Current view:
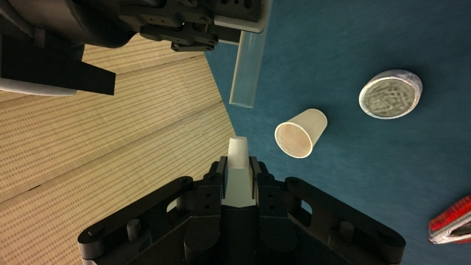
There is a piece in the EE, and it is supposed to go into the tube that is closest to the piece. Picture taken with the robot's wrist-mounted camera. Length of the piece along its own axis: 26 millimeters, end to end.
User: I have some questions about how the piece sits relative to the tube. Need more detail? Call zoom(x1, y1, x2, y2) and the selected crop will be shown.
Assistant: zoom(190, 80, 290, 180)
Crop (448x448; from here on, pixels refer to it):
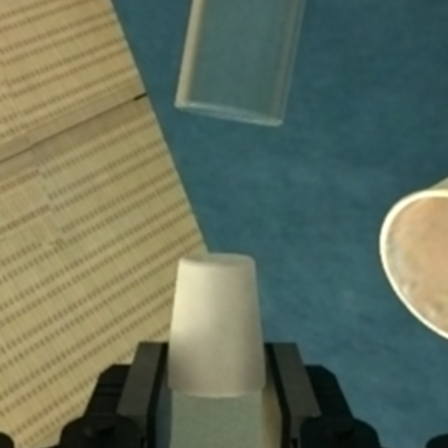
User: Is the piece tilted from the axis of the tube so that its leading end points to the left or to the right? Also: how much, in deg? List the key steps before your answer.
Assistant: Leading end at [216, 257]
20 mm back along its center line: [215, 353]
If it were straight, that would be at [199, 352]
The difference has a component of 16.2 px to the right
At about 4.86 px/mm, that's 16.2 / 4.86 = 3.3 mm
Its tail end leans asin(3.3 / 20) = 9° that way, so its leading end points to the left
Answer: Left, 9°
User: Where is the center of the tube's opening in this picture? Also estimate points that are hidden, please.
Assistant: [228, 116]
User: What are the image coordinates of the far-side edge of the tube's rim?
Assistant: [228, 119]
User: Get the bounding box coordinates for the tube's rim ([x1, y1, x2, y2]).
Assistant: [181, 107, 276, 125]
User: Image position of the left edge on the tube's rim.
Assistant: [180, 108]
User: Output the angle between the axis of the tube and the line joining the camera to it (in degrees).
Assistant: 87°
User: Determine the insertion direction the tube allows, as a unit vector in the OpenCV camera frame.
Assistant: [0.17, -0.98, -0.10]
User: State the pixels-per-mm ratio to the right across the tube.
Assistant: 5.2
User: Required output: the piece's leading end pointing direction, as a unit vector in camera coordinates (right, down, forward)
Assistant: [0.01, -1.00, -0.10]
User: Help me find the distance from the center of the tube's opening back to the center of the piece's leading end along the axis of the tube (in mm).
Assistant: 28.0 mm
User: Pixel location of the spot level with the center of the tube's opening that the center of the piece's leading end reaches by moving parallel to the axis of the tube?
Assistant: [241, 120]
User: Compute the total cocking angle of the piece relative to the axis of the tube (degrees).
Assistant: 10°
